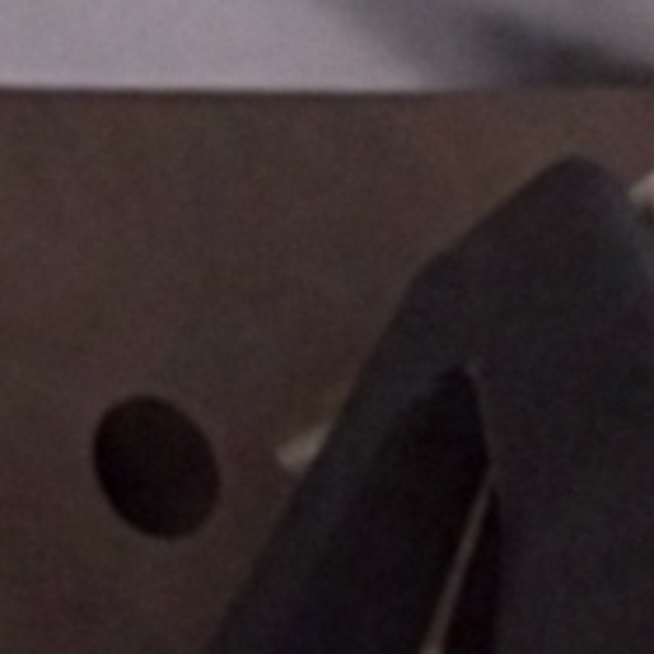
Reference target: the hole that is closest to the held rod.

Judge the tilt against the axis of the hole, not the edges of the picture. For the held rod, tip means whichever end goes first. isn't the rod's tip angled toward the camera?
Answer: no

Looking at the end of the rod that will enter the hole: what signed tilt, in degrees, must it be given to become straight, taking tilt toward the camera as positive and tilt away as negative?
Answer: 5°

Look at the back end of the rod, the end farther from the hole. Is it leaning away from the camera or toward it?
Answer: Toward it

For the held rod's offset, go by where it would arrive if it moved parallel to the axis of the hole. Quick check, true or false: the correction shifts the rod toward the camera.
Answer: True

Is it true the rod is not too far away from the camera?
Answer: No

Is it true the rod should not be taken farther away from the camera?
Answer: Yes

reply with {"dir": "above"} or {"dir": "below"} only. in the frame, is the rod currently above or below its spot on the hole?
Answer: {"dir": "below"}

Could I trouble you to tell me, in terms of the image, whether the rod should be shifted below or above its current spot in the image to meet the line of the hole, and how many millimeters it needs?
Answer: Above, 3.0 mm

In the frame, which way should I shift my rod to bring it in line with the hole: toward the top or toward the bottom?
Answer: top
